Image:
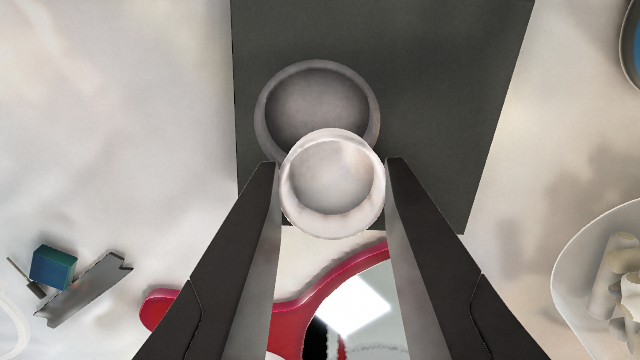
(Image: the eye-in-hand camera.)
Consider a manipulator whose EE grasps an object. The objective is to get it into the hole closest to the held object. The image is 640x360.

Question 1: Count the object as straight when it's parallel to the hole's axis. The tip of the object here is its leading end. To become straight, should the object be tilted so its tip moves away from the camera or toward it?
It should be tilted so its tip moves toward the camera.

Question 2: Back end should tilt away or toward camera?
away

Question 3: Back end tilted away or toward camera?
toward

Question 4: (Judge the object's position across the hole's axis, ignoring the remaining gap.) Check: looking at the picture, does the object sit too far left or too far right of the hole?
Too far right

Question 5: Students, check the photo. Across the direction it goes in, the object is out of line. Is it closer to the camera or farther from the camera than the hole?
Farther

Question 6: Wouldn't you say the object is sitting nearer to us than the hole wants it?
No
